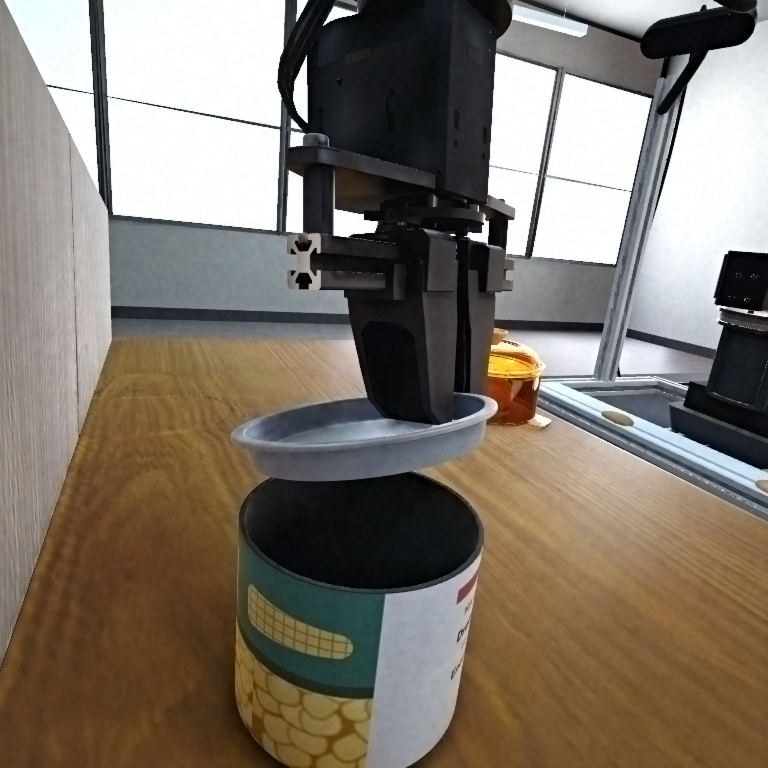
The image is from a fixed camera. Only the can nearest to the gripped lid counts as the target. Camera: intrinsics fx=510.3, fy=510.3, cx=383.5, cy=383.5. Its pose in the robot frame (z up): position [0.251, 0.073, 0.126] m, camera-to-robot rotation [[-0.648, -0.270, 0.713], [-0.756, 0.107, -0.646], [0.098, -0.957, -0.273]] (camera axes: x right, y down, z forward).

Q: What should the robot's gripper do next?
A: Swing the gripped lid's top 12° to the right and 10° nearer to the camera, pivoting on its leading end. Then push it straight in.
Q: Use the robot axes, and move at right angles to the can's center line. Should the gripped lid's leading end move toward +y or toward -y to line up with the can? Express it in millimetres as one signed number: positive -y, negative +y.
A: 0.4
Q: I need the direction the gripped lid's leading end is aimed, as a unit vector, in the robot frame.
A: [-0.26, -0.05, -0.96]
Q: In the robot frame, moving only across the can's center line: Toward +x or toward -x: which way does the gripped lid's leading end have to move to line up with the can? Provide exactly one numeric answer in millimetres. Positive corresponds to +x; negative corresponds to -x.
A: -0.2
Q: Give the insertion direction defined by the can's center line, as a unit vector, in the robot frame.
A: [0.00, 0.00, -1.00]
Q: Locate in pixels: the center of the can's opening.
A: [363, 512]
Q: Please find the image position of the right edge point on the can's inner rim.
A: [477, 523]
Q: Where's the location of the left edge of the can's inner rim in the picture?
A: [248, 502]
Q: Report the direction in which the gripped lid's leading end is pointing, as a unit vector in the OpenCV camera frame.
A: [0.11, 0.99, 0.11]
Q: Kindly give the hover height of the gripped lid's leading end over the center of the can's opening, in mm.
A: 19.6 mm
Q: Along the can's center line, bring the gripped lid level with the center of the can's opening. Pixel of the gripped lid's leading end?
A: [362, 512]
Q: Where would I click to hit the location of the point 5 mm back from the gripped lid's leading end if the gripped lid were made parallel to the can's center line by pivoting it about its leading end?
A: [370, 427]
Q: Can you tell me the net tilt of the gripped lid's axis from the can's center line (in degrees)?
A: 15°
